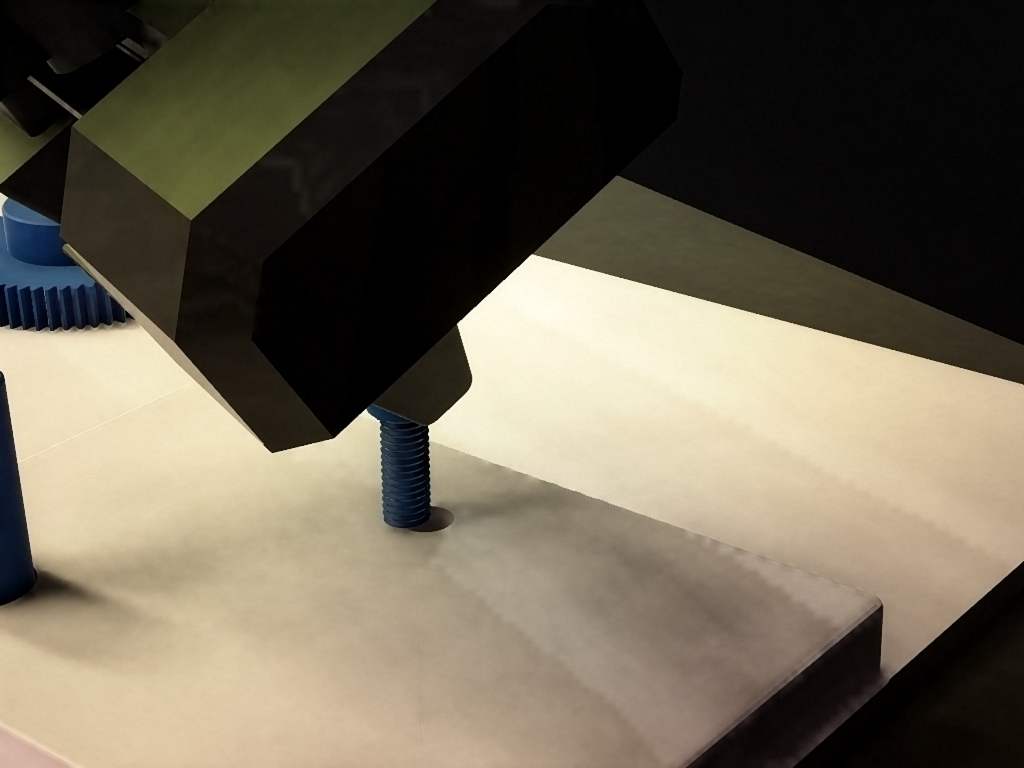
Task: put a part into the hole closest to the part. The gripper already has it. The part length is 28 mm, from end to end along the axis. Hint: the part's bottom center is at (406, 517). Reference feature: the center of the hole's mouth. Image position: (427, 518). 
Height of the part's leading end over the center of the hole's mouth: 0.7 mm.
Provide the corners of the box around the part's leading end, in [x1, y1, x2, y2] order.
[382, 506, 431, 528]

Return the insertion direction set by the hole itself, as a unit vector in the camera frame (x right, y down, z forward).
[0.03, 0.91, 0.42]

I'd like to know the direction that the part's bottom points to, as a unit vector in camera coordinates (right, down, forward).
[0.00, 0.91, 0.40]

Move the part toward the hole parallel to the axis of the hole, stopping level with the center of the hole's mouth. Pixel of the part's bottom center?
(407, 520)

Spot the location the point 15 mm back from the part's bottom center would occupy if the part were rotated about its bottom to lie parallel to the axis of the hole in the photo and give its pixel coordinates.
(402, 437)

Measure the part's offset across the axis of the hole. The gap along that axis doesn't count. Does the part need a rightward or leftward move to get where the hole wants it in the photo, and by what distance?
Rightward, 3.4 mm

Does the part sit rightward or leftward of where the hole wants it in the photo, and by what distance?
Leftward, 3.4 mm

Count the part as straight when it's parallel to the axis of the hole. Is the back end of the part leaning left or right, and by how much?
Right, 2°

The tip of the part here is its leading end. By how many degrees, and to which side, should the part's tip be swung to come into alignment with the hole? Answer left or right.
2 degrees, right

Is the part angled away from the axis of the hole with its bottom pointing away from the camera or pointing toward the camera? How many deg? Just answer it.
Toward, 1°

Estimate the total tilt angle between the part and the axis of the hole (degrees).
2°
